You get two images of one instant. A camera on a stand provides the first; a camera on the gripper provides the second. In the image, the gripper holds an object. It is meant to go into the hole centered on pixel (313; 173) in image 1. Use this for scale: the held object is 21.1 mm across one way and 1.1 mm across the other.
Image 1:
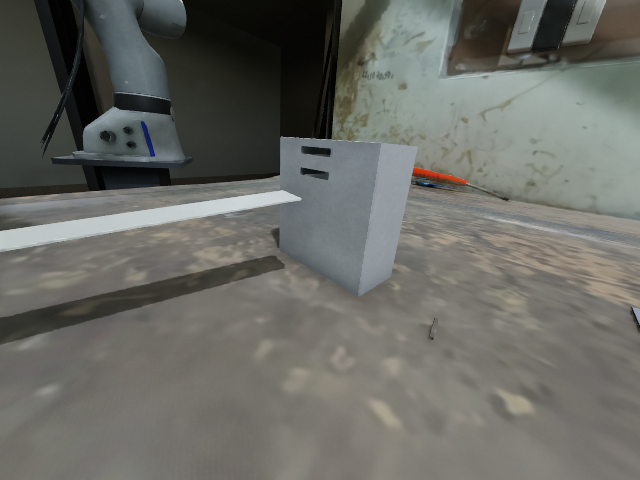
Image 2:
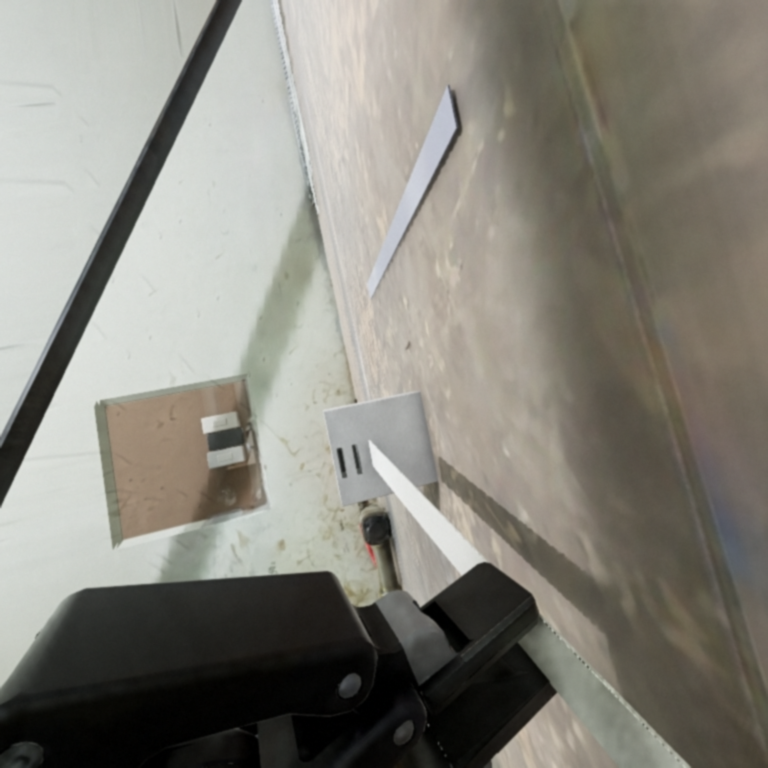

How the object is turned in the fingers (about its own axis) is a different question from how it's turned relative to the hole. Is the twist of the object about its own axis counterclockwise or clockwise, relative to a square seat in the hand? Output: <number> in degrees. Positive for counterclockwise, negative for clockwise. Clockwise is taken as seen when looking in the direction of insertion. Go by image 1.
-9

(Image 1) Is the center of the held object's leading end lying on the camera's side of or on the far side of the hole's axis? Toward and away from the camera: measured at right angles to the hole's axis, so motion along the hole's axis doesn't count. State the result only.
Camera's side

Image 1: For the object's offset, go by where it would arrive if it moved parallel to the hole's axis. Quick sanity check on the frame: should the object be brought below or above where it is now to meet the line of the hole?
Above

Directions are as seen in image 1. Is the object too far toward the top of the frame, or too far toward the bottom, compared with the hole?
Too far toward the bottom

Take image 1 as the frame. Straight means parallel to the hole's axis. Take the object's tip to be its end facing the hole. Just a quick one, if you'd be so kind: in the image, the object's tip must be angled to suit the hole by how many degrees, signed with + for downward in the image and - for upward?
+3°

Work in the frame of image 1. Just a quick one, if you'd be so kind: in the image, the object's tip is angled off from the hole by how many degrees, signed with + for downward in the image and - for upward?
-3°

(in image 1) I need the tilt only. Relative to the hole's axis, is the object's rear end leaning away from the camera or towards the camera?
Away

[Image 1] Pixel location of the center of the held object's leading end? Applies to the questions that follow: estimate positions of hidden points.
[291, 194]

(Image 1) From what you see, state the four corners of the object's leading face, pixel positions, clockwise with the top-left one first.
[282, 190], [301, 198], [301, 200], [283, 192]

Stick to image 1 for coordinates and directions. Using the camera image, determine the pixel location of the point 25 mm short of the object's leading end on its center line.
[245, 202]

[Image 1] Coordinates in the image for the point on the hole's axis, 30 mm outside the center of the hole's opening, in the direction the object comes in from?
[270, 175]

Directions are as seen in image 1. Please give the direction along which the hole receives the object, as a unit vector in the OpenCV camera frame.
[0.71, -0.22, 0.67]

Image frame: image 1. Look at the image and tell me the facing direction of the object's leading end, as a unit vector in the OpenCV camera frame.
[0.82, -0.24, 0.51]

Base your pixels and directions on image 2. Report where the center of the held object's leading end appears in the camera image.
[371, 453]

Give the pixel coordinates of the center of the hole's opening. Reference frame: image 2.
[357, 459]

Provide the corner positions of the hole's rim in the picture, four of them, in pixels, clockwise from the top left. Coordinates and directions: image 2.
[351, 445], [357, 443], [362, 473], [357, 474]

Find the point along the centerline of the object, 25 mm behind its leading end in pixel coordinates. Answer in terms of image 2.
[381, 464]

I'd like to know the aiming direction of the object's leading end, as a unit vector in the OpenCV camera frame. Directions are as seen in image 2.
[-0.30, -0.11, 0.95]

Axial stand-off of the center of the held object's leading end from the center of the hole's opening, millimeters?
21.0 mm

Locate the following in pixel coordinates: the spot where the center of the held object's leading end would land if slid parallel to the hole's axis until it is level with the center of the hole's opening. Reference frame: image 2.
[367, 449]

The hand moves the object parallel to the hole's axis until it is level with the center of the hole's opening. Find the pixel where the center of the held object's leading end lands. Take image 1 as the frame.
[319, 191]

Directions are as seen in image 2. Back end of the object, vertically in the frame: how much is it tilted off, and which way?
9°, down

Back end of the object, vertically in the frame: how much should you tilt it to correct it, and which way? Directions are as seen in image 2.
9°, up
